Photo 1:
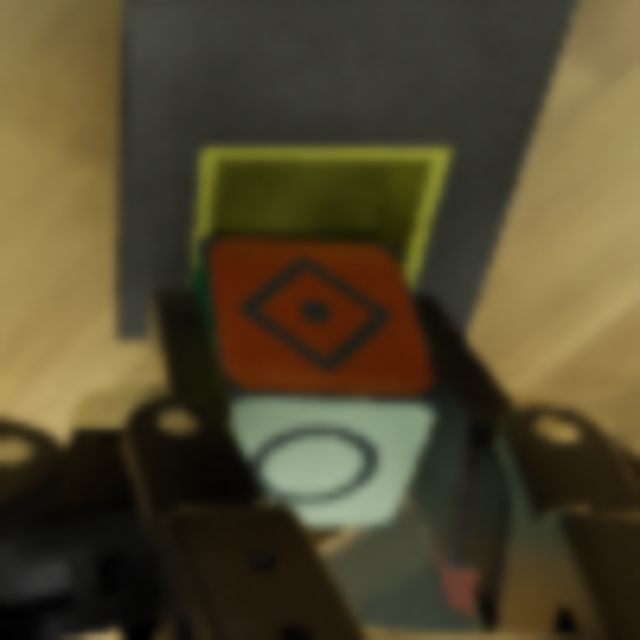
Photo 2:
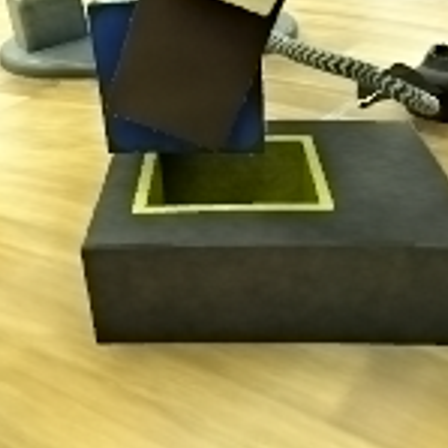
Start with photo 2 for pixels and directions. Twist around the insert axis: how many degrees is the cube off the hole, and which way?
4°, clockwise

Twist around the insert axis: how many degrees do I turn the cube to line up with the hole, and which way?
4°, counterclockwise

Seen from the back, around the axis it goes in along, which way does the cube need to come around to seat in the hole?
Counterclockwise

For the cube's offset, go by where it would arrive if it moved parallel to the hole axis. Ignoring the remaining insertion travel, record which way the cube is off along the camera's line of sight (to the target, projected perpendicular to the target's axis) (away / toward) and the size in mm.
Away, 5 mm

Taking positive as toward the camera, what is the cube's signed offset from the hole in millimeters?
-5 mm

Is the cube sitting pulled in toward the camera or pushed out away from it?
Pushed out away from the camera, 5 mm.

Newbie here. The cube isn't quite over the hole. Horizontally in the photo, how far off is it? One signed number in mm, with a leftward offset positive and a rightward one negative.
+7 mm
